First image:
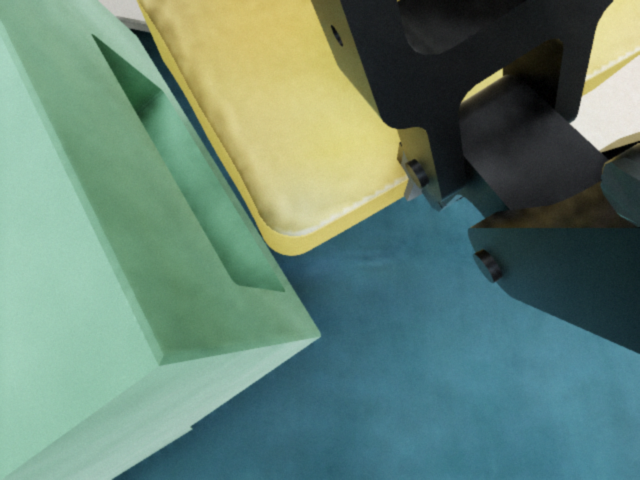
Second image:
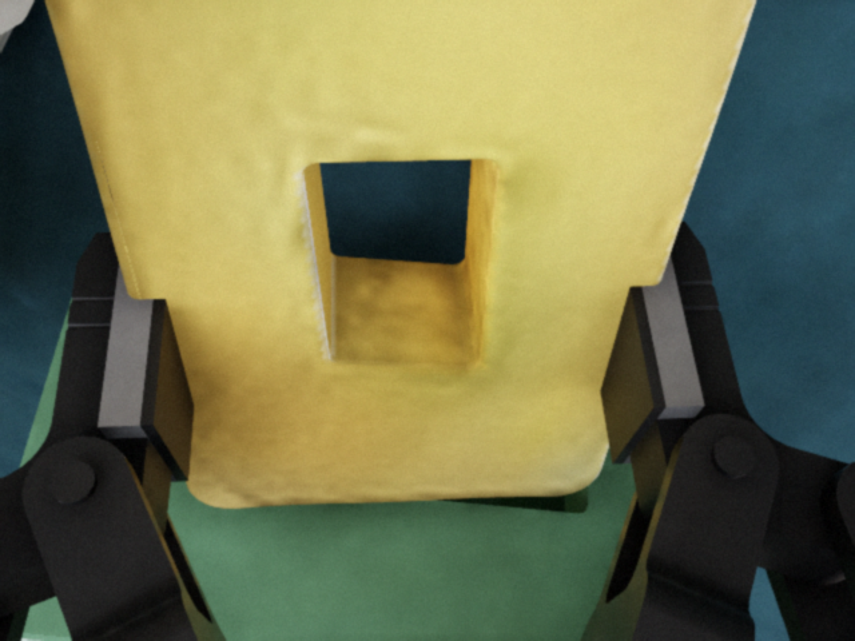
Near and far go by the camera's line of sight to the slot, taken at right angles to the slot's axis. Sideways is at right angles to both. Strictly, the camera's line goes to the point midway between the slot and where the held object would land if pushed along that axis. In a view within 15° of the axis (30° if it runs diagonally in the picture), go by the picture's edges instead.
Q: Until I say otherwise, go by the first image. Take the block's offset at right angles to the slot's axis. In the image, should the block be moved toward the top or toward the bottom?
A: Bottom

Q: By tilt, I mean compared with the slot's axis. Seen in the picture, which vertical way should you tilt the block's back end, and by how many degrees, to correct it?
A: Up, 11.7°

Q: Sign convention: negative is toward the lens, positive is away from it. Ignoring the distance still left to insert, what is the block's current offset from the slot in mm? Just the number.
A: -7.6

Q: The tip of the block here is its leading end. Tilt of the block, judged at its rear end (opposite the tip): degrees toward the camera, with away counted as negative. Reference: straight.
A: -14.4°

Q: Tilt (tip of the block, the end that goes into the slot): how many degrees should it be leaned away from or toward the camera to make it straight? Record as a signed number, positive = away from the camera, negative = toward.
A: 14.4°

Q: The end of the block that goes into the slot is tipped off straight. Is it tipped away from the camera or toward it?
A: toward
